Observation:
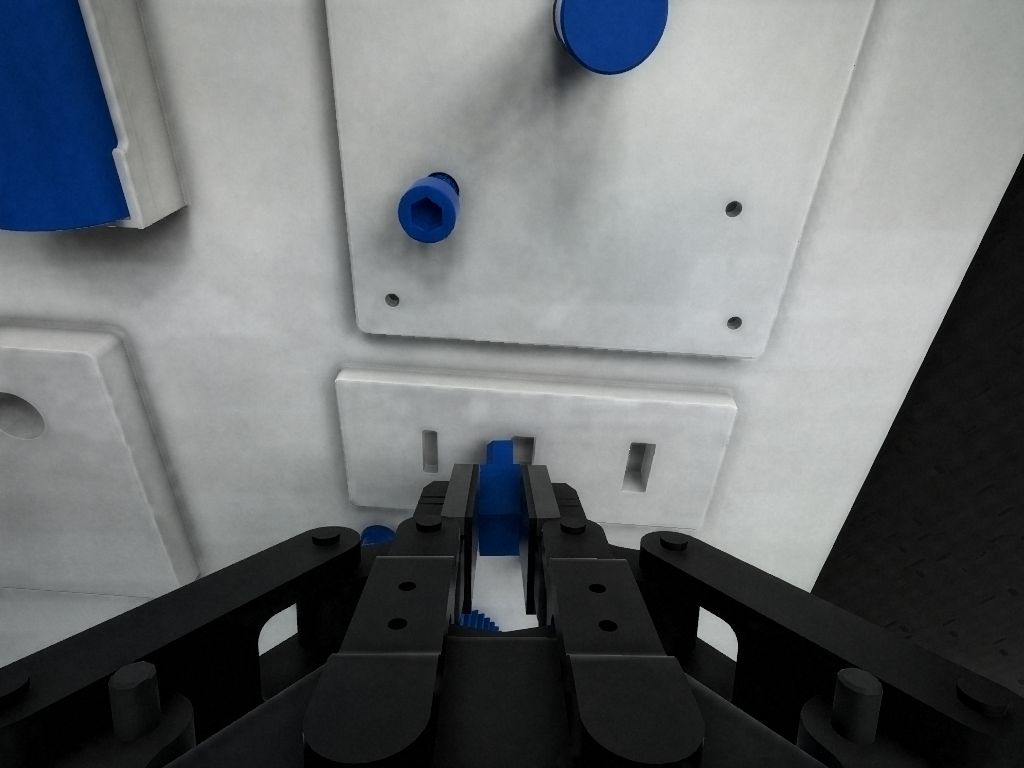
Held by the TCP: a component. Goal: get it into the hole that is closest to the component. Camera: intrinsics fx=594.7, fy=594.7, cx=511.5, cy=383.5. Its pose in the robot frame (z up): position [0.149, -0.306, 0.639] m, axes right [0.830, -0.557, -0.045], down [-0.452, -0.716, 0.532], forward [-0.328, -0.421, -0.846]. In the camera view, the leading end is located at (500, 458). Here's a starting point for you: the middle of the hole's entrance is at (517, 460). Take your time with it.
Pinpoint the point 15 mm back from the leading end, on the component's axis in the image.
(499, 499)

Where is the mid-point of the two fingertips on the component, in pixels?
(499, 509)

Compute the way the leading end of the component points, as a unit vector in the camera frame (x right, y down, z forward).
[-0.01, -0.70, 0.71]

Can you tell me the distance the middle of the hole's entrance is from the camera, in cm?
18.5 cm

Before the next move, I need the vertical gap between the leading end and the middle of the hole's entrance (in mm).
3

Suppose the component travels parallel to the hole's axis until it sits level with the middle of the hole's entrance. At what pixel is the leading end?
(500, 451)

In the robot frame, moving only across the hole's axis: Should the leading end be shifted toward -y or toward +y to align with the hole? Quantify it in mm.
6 mm -y

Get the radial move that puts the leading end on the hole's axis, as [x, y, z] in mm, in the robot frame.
[2.4, -5.6, 0.0]

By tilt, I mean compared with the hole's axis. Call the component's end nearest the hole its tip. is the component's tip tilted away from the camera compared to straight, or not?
no

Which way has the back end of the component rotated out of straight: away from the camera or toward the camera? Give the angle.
Away from the camera, 12°

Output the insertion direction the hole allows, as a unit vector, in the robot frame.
[0.00, 0.00, -1.00]

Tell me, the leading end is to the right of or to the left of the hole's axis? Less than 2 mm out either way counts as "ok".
Left

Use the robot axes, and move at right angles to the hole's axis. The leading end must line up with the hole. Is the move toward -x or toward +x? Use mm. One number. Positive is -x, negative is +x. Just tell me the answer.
-2

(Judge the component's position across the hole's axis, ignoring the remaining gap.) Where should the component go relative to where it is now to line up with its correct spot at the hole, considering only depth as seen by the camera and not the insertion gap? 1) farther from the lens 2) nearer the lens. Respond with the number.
1

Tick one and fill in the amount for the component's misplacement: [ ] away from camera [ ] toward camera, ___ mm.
Toward camera, 3 mm

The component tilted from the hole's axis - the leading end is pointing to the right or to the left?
Left
